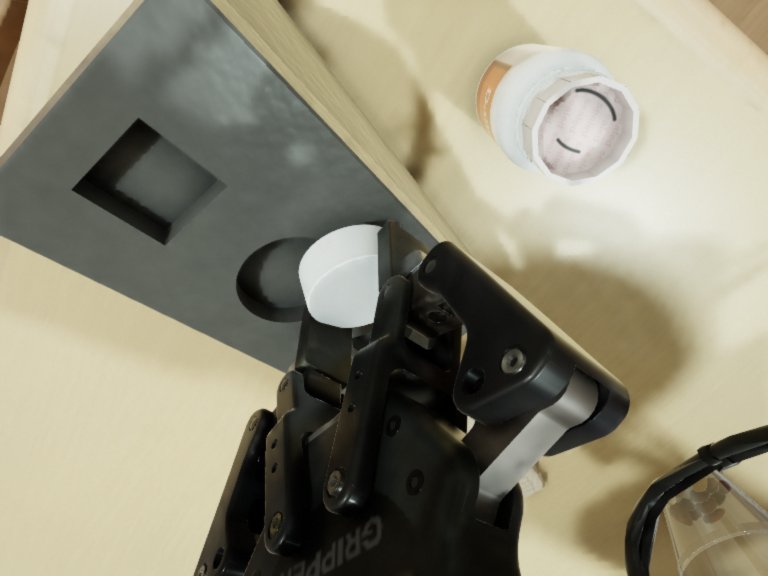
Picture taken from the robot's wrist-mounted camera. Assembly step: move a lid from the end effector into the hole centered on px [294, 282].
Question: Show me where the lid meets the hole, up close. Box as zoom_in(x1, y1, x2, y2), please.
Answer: zoom_in(120, 90, 540, 510)
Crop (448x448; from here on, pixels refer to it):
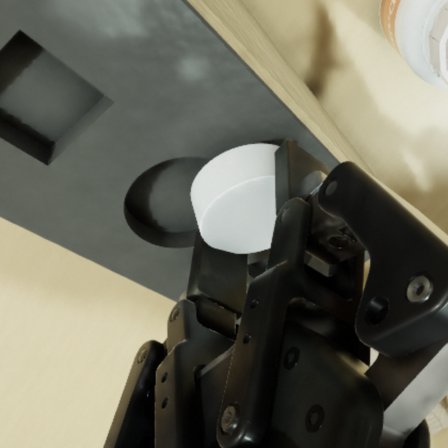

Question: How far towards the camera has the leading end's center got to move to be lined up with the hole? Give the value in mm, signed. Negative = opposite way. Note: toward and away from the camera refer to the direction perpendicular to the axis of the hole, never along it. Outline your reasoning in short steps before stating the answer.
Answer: Leading end at (247, 185), hole at (185, 205)
Gap along the axis ≈ 7.6 mm
Pushed straight in, it lands at (242, 173)
Its miss has a component of 14.6 px closer to the camera
Scale that way ≈ 1.91 px/mm
Offset = 14.6 / 1.91 = 7.6 mm
Answer: -7.6

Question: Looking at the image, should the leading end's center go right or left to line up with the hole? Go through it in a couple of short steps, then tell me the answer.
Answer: Leading end at (247, 185), hole at (185, 205)
Gap along the axis ≈ 7.6 mm
Pushed straight in, it lands at (242, 173)
Its miss has a component of 63.8 px right
Scale that way ≈ 2.51 px/mm
Offset = 63.8 / 2.51 = 25.4 mm
Answer: Left

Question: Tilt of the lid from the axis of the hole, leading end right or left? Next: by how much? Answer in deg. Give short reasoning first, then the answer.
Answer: Leading end at (247, 185)
10 mm back along its center line: (254, 205)
If it were straight, that would be at (253, 202)
The difference has a component of 0.0 px right
At about 2.67 px/mm, that's 0.0 / 2.67 = 0.0 mm
Its rear end leans asin(0.0 / 10) = 0° that way
Answer: 0°

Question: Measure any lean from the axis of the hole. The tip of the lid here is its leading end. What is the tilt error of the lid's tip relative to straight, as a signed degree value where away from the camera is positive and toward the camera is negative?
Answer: -9°

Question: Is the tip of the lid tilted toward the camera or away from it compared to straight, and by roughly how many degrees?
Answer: Toward the camera, 9°

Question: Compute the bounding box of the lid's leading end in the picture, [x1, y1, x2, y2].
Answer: [190, 143, 301, 222]

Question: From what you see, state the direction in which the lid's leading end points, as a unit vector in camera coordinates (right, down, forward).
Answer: [-0.30, -0.75, 0.59]

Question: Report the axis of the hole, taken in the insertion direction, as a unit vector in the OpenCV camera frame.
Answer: [-0.28, -0.65, 0.70]

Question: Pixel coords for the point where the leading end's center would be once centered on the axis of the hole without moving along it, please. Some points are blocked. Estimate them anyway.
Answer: (188, 218)

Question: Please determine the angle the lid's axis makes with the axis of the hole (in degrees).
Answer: 9°
